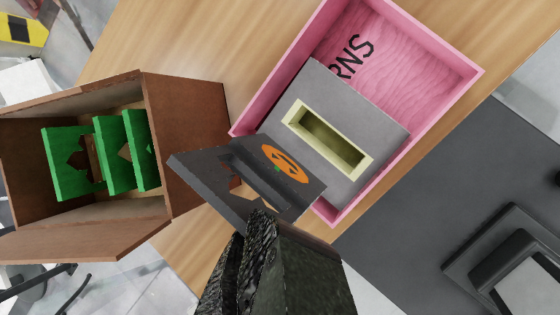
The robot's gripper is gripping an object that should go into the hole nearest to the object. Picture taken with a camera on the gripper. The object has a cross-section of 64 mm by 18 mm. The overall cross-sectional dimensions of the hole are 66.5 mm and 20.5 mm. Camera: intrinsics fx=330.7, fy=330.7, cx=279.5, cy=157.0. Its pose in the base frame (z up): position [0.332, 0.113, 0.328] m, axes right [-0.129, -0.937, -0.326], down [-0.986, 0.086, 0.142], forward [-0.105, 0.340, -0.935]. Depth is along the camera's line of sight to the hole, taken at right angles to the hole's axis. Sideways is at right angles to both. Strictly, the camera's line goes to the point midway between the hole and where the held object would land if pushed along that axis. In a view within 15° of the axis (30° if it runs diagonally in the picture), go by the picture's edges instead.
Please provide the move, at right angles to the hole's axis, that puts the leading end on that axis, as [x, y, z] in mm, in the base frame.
[16.4, -25.2, 0.0]
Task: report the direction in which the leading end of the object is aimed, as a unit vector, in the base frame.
[-0.02, -0.01, -1.00]
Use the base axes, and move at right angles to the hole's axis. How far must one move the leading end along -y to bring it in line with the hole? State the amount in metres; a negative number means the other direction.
+0.025
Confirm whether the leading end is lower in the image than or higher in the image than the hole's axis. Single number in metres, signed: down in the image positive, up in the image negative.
+0.006
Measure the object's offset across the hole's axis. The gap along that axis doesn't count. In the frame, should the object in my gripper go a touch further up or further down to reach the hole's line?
up
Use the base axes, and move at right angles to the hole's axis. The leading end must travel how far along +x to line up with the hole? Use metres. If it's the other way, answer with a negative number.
+0.016
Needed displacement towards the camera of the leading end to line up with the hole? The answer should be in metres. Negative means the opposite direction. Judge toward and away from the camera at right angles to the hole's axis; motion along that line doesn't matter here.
+0.029
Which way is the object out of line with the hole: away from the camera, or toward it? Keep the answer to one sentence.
It is out of line away from the camera.
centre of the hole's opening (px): [325, 139]
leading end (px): [288, 167]
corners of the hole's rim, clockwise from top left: [302, 104], [366, 156], [349, 175], [287, 124]
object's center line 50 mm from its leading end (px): [263, 179]
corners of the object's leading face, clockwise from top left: [264, 132], [327, 186], [313, 204], [251, 150]
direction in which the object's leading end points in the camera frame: [0.34, -0.12, 0.93]
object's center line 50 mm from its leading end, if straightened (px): [264, 181]
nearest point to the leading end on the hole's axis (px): [318, 143]
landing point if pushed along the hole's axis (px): [298, 162]
